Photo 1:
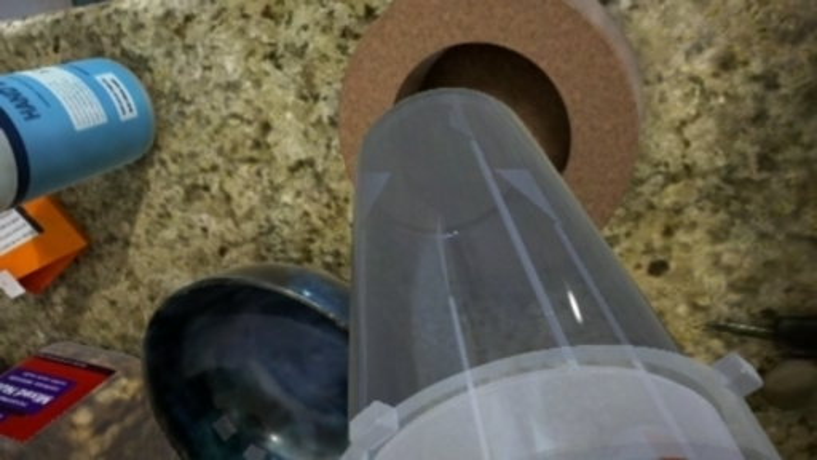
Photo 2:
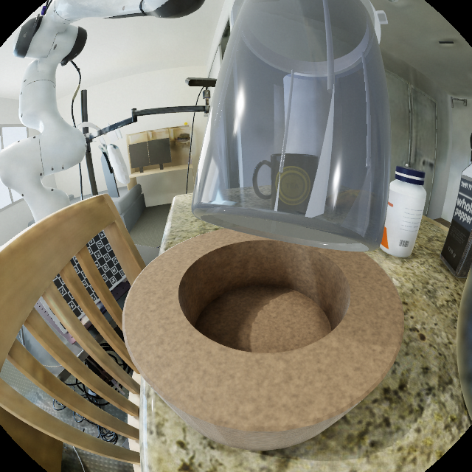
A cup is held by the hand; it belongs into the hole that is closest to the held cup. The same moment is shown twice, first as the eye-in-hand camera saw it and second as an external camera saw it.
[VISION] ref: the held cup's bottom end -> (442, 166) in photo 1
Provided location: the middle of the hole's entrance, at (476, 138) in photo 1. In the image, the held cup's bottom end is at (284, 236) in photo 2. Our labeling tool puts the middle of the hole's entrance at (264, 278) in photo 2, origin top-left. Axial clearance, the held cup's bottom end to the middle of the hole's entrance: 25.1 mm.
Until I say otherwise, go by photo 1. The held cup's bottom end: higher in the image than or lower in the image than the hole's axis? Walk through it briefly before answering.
Leading end at (442, 166), hole at (476, 138)
Gap along the axis ≈ 25.1 mm
Pushed straight in, it lands at (459, 150)
Its miss has a component of 13.1 px toward the bottom of the picture
Scale that way ≈ 2.23 px/mm
Offset = 13.1 / 2.23 = 5.9 mm
Answer: Lower
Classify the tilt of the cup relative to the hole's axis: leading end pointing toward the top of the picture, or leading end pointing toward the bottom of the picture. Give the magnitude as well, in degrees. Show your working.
Leading end at (442, 166)
50 mm back along its center line: (466, 246)
If it were straight, that would be at (398, 208)
The difference has a component of 37.2 px toward the bottom of the picture
At about 2.68 px/mm, that's 37.2 / 2.68 = 13.9 mm
Its back end leans asin(13.9 / 50) = 16° that way, so its leading end points toward the top of the picture
Answer: Up, 16°
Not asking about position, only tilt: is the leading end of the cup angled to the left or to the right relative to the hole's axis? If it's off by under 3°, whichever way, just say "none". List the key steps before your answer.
Leading end at (442, 166)
50 mm back along its center line: (466, 246)
If it were straight, that would be at (398, 208)
The difference has a component of 62.3 px to the right
At about 2.79 px/mm, that's 62.3 / 2.79 = 22.3 mm
Its back end leans asin(22.3 / 50) = 26° that way, so its leading end points to the left
Answer: Left
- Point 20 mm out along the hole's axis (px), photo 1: (463, 150)
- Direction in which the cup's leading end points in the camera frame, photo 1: [-0.13, -0.63, 0.77]
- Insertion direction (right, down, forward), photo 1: [0.35, -0.37, 0.86]
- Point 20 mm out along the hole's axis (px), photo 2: (265, 240)
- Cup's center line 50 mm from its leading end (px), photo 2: (300, 125)
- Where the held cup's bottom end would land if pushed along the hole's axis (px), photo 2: (280, 287)
